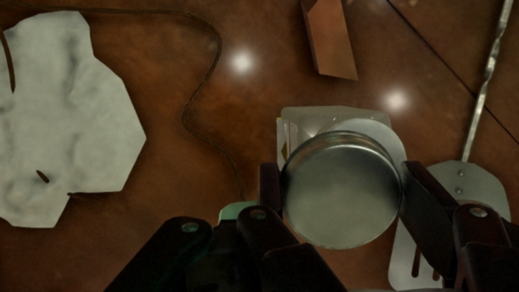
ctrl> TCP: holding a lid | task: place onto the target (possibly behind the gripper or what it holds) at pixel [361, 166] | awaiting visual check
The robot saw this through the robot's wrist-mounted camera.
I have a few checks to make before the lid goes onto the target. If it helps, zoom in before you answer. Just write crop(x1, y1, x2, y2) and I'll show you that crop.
crop(200, 52, 440, 292)
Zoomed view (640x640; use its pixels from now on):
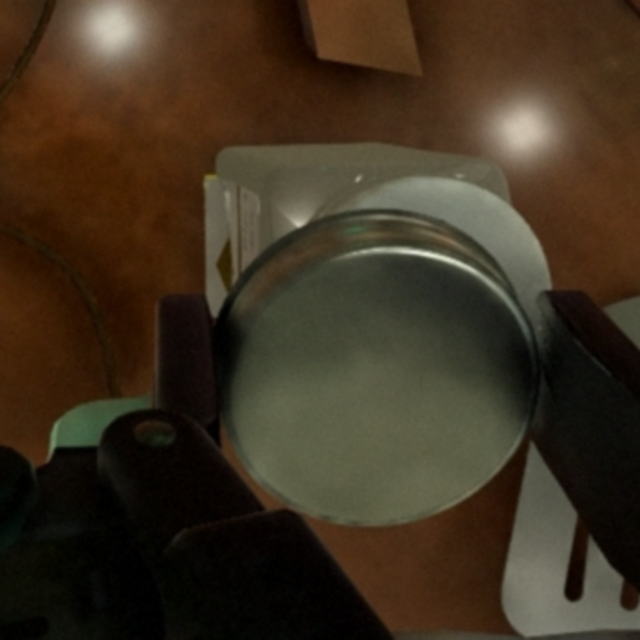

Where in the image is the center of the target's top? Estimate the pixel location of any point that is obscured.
(429,306)

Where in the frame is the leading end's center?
(366,355)

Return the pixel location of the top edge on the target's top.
(433,177)

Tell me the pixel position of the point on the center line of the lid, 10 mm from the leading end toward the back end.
(379,389)

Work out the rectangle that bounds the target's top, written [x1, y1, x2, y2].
[302, 178, 554, 431]

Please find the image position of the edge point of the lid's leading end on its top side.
(377,206)

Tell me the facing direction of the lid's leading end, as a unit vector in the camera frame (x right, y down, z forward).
[-0.01, -0.36, 0.93]

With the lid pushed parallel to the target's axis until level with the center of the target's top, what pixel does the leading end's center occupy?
(347,339)

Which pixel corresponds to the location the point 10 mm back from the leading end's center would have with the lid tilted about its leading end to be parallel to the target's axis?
(385,372)

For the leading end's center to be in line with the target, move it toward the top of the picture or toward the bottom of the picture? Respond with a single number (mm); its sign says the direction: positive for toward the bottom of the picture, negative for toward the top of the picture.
-5

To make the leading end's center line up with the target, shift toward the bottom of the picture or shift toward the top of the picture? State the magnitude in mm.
up, 5 mm

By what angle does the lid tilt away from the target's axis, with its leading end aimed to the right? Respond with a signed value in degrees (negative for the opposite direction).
3.7

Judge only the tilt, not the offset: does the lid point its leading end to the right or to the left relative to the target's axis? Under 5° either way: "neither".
neither

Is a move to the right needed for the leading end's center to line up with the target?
yes

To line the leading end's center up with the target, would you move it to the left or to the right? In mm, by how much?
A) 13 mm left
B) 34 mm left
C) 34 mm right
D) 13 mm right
D

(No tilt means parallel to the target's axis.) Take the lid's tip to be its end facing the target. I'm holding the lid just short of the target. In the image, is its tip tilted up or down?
Up

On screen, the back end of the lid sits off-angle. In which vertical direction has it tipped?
Down

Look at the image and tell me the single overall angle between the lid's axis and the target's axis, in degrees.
14.5°

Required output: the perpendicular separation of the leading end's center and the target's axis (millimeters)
13 mm
